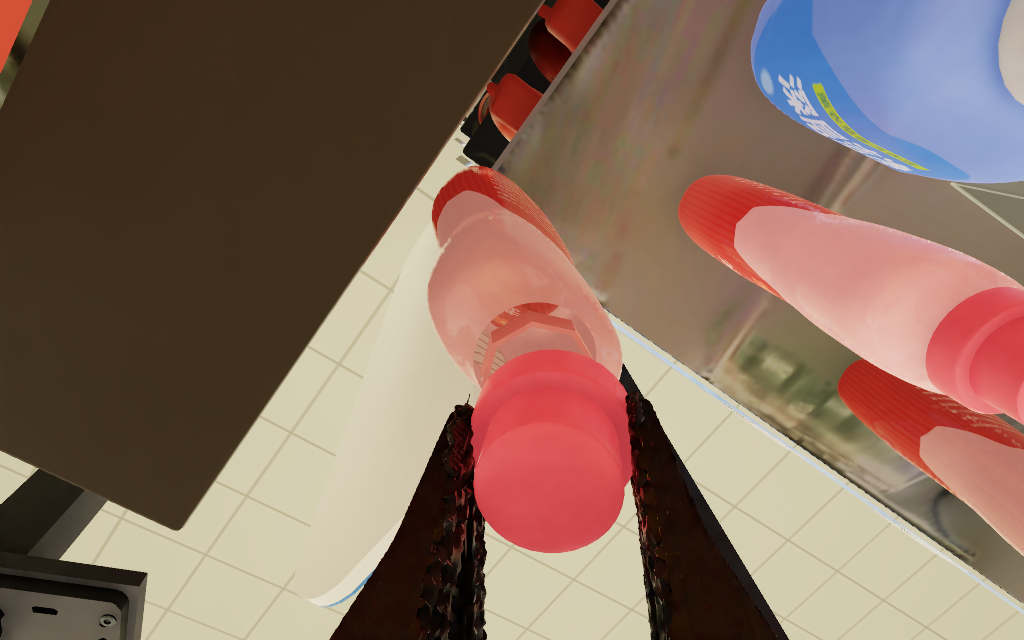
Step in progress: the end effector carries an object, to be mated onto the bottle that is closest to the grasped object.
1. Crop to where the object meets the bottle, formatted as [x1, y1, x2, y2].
[380, 260, 720, 600]
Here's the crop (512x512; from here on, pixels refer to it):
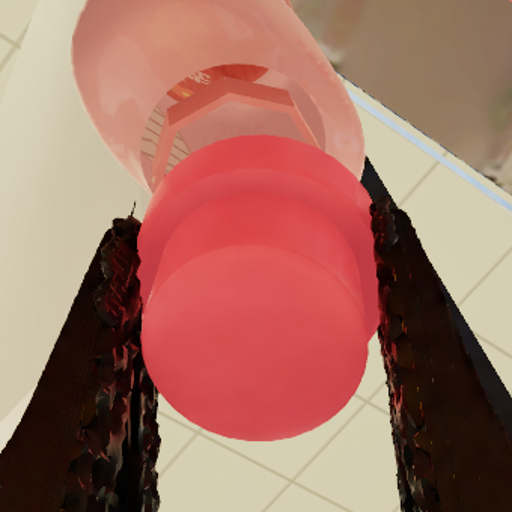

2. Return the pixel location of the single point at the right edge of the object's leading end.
[381, 223]

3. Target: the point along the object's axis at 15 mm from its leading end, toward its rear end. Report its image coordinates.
[256, 299]

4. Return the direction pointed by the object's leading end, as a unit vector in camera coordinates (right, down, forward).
[0.10, -0.28, 0.95]

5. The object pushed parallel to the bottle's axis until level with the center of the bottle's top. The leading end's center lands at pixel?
[238, 171]

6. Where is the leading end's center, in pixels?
[260, 249]

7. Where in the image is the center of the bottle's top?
[239, 172]

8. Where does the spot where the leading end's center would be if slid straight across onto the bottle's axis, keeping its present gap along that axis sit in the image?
[261, 250]

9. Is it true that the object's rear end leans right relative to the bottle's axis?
no

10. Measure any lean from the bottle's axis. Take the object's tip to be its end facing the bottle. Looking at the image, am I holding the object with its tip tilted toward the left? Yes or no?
No

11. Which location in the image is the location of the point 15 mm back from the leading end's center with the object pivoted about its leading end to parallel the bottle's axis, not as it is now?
[278, 309]

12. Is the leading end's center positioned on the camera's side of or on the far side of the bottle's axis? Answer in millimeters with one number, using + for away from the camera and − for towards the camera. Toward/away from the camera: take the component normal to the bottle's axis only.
-0.2

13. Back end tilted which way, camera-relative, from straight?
Toward the camera.

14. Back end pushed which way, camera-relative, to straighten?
Away from the camera.
